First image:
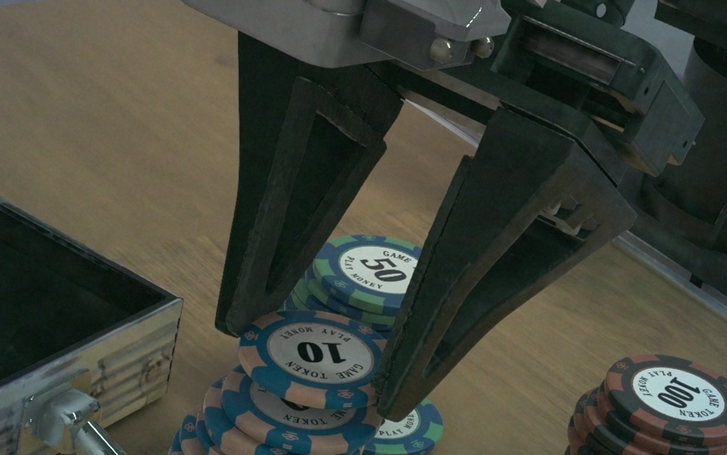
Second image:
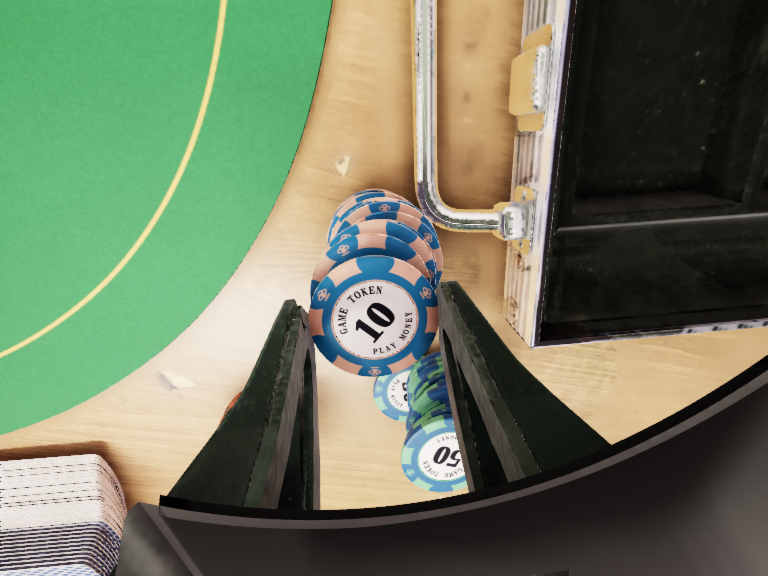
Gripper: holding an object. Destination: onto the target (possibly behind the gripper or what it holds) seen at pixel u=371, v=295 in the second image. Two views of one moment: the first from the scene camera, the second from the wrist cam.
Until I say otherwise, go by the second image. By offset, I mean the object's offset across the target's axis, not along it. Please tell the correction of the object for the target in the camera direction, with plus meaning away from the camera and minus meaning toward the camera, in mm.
-3.9 mm
